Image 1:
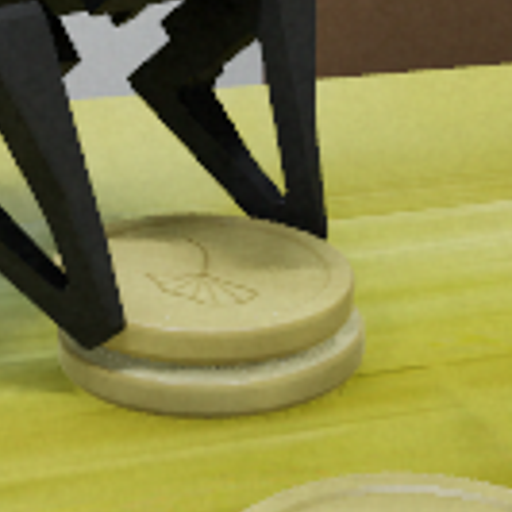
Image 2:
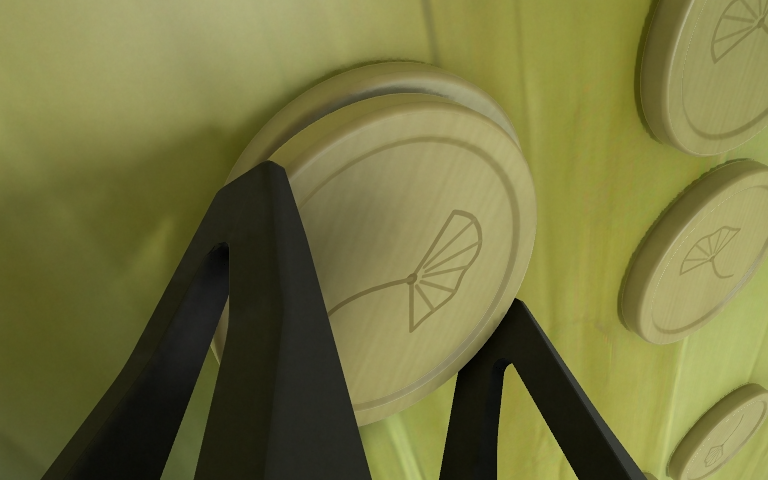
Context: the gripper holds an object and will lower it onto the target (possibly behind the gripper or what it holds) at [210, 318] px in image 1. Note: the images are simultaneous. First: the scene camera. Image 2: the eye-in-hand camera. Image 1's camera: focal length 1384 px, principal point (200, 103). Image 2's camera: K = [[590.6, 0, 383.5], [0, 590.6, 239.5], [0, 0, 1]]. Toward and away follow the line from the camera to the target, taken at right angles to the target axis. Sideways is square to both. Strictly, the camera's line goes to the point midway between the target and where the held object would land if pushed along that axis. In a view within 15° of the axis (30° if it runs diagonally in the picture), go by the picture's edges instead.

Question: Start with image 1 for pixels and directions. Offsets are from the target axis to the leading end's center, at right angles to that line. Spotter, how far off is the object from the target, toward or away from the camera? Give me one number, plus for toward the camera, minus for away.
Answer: -5 mm
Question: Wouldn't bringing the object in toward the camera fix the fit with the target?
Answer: Yes
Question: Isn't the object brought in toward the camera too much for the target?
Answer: No
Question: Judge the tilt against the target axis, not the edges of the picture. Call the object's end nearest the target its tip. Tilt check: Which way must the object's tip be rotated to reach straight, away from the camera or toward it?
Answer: The tip must be rotated 2° toward the camera.
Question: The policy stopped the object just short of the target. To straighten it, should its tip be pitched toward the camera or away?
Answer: Its tip should be pitched toward the camera.
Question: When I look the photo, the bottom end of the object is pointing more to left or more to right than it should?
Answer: left
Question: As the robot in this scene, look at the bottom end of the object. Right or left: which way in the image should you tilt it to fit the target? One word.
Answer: right
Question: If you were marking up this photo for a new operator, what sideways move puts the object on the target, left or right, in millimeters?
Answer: Right, 2 mm
